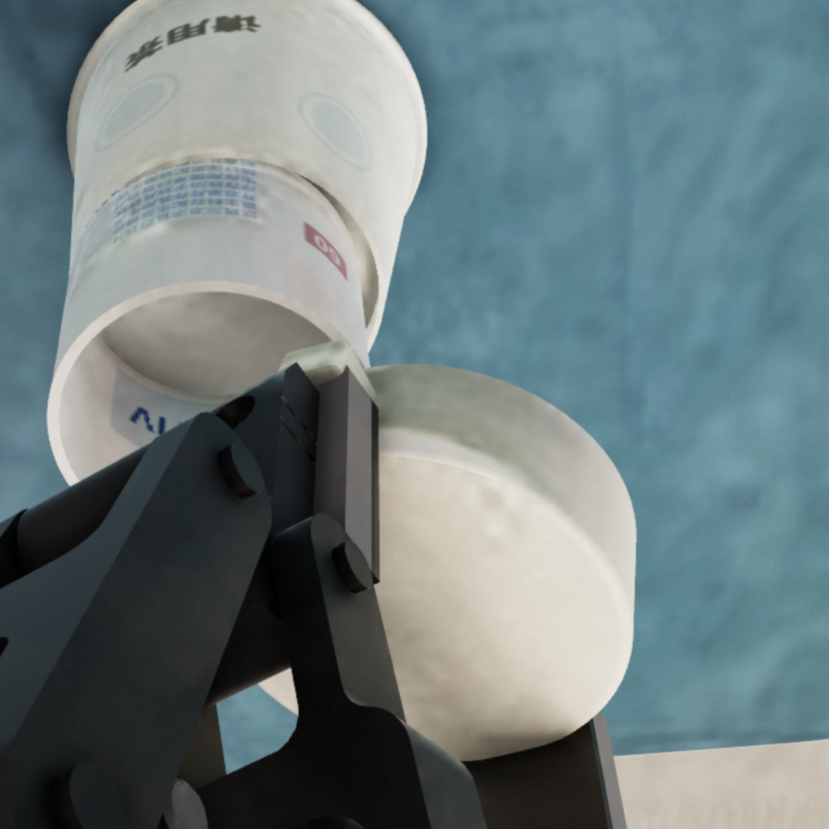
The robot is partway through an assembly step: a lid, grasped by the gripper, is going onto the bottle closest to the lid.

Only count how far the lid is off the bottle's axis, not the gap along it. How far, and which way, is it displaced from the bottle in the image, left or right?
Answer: 30.5 mm right

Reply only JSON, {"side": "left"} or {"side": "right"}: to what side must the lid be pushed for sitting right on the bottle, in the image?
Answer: {"side": "left"}

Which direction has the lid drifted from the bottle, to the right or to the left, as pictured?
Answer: It has drifted to the right.

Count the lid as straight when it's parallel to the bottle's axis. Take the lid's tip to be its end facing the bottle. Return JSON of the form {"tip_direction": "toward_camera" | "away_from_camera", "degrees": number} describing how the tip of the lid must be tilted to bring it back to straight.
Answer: {"tip_direction": "away_from_camera", "degrees": 5}

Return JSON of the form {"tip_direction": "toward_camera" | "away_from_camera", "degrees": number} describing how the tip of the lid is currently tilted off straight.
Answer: {"tip_direction": "toward_camera", "degrees": 5}

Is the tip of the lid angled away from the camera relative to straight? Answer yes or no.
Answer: no

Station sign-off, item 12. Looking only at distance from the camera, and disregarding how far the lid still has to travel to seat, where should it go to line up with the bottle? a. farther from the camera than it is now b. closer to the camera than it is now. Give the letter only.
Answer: b

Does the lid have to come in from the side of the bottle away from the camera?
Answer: Yes

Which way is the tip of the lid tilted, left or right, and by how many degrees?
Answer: Right, 16 degrees

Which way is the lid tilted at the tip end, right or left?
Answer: Right

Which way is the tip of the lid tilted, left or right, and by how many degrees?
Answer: Right, 16 degrees
